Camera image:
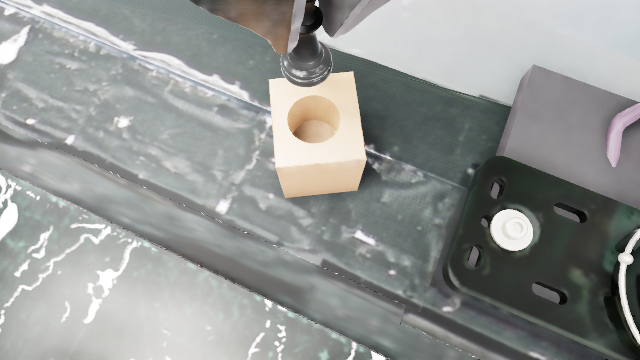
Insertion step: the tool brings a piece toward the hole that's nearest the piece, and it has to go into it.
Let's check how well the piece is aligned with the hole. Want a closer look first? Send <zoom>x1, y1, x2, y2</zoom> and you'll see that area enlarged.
<zoom>210, 0, 390, 180</zoom>
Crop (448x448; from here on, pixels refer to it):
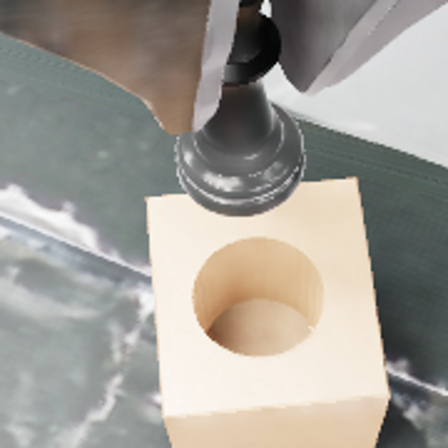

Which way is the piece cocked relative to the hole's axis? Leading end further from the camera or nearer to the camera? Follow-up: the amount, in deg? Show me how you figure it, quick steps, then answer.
Leading end at (241, 166)
20 mm back along its center line: (233, 71)
If it were straight, that would be at (236, 79)
The difference has a component of 9.1 px further from the camera
At about 6.28 px/mm, that's 9.1 / 6.28 = 1.4 mm
Its top leans asin(1.4 / 20) = 4° that way, so its leading end points nearer to the camera
Final answer: 4° nearer

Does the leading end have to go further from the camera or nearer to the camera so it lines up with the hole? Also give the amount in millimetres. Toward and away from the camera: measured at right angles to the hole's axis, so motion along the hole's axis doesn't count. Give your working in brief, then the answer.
Leading end at (241, 166), hole at (258, 296)
Gap along the axis ≈ 28.5 mm
Pushed straight in, it lands at (246, 257)
Its miss has a component of 38.8 px further from the camera
Scale that way ≈ 5.05 px/mm
Offset = 38.8 / 5.05 = 7.7 mm
Final answer: 7.7 mm nearer
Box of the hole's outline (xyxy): [192, 237, 324, 357]
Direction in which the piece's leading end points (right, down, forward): [0.02, 0.37, 0.93]
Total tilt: 4°
